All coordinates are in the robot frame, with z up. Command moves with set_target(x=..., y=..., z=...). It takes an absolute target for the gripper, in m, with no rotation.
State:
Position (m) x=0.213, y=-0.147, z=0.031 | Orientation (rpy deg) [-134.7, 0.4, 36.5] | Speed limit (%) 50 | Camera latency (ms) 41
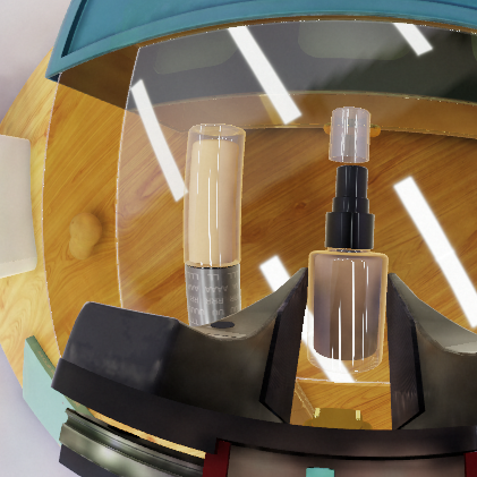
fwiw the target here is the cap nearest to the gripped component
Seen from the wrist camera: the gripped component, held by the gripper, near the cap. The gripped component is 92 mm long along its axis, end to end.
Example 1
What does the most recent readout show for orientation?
[-134.7, 0.4, 36.5]

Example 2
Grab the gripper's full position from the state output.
x=0.213, y=-0.147, z=0.031
